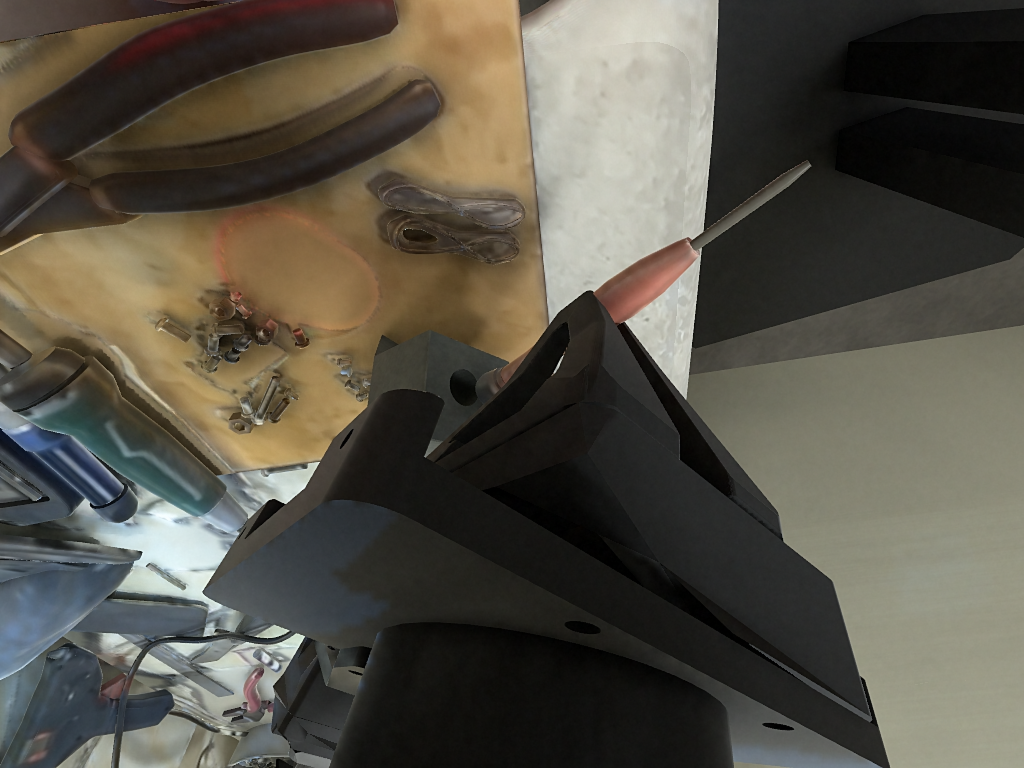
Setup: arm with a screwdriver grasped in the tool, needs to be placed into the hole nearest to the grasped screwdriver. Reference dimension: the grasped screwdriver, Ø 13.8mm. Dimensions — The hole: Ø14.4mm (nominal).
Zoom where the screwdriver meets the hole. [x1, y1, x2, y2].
[400, 330, 520, 450]
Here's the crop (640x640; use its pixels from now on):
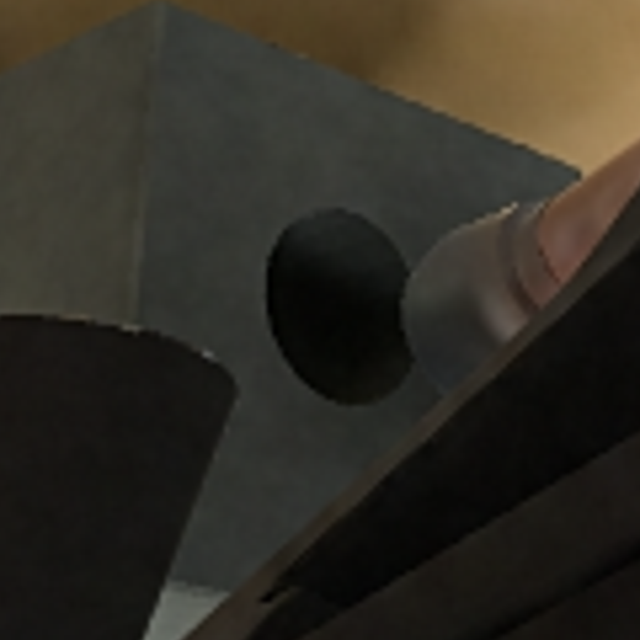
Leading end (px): (460,344)
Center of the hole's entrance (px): (344,306)
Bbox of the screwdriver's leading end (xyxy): [393, 271, 525, 419]
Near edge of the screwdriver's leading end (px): (402,363)
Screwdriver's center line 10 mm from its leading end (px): (542,286)
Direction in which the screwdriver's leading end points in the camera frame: [-0.61, 0.43, 0.67]
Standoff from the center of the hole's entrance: 3.7 mm
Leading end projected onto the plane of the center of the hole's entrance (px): (426,354)
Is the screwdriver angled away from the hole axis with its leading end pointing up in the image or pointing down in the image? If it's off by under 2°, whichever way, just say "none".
Down
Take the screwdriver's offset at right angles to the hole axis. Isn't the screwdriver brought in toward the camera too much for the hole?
No
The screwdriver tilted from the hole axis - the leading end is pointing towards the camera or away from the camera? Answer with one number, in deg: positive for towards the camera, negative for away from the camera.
-1
